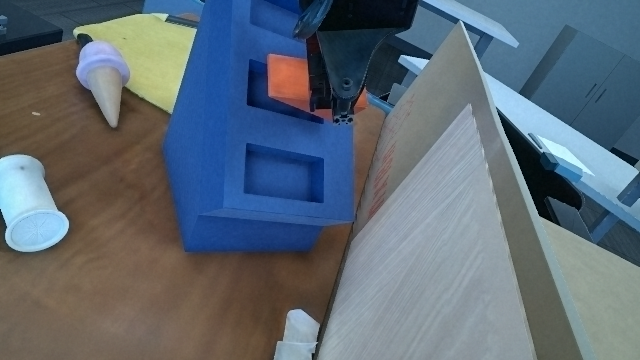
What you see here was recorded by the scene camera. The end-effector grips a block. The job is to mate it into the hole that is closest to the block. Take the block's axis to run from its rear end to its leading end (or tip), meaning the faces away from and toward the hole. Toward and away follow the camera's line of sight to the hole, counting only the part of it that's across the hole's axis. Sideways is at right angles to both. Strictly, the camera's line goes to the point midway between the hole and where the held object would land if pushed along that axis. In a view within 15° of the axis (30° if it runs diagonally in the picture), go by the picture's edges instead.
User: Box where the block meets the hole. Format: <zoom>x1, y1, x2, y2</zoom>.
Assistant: <zoom>230, 0, 410, 180</zoom>
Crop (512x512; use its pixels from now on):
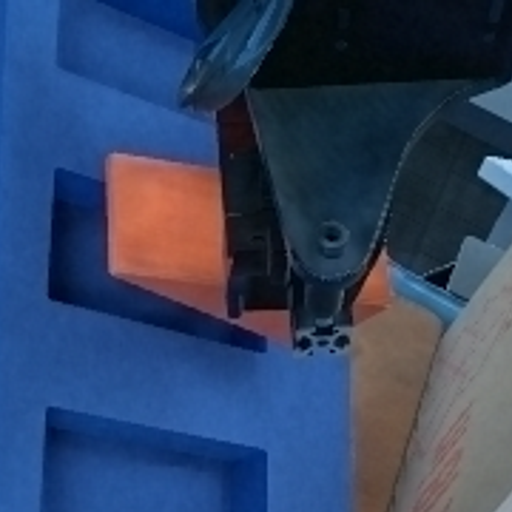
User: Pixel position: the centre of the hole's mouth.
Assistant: (164, 264)
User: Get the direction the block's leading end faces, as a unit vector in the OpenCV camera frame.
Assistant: [-0.69, 0.32, 0.65]
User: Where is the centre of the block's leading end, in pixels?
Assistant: (209, 260)
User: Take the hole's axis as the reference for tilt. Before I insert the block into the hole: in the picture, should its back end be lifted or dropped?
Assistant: Dropped
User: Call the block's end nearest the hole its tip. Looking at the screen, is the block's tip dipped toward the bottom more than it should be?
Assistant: Yes
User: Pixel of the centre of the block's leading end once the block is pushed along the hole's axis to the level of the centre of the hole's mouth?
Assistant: (170, 280)
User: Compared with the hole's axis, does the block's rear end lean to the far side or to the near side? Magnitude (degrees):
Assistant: far side, 11°
